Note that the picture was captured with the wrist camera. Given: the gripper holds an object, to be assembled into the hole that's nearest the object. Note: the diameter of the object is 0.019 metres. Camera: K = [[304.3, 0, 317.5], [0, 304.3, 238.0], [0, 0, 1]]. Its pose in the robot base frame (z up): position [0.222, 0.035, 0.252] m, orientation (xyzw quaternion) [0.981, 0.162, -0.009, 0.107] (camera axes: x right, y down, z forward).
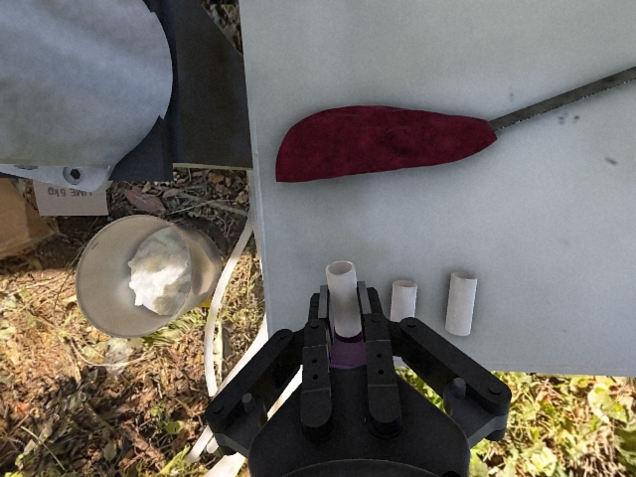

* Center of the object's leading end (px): (348, 327)
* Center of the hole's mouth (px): (348, 334)
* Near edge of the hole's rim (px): (347, 343)
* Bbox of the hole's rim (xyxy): [333, 327, 363, 343]
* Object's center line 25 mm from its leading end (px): (344, 299)
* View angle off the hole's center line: 61 deg
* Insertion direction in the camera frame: [-0.03, 0.98, 0.21]
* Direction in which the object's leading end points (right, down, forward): [0.15, 0.90, 0.41]
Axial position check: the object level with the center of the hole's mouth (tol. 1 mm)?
No
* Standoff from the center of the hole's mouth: 6.5 mm
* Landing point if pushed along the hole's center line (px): (347, 336)
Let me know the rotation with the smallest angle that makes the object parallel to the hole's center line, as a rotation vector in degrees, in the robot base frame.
[-12, -4, -10]
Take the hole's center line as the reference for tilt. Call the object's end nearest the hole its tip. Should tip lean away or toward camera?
toward
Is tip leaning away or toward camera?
away
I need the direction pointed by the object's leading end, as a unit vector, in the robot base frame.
[0.44, -0.87, -0.22]
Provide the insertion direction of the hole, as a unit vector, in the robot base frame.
[0.29, -0.96, 0.00]
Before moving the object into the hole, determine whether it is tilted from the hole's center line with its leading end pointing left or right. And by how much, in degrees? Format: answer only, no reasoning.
9 deg right
